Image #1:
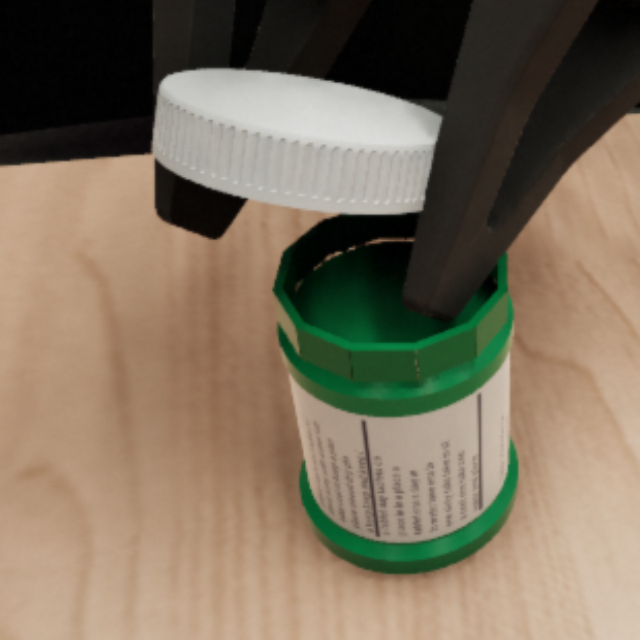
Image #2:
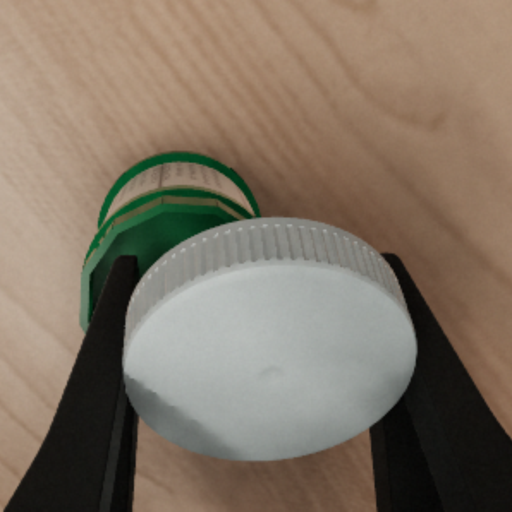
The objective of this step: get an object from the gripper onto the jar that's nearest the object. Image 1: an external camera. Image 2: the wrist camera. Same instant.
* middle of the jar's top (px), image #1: (393, 270)
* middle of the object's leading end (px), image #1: (306, 166)
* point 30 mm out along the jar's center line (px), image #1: (378, 93)
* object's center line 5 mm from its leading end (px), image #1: (311, 132)
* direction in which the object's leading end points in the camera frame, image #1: [-0.21, 0.93, 0.31]
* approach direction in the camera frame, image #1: [-0.03, 0.77, 0.63]
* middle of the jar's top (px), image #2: (183, 302)
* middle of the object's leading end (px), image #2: (266, 327)
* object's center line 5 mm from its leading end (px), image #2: (269, 353)
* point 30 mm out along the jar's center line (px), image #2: (186, 388)
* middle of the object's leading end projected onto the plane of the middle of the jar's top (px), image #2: (253, 290)
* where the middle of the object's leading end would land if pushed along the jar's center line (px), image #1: (319, 255)
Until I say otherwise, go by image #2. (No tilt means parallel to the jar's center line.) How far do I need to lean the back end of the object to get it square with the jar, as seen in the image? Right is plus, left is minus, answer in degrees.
5.4°
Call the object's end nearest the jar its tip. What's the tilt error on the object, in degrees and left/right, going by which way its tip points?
5.4° right
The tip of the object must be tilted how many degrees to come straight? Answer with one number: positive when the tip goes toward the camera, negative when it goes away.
-22.5°
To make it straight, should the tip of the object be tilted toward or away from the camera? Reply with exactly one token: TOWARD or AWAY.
AWAY
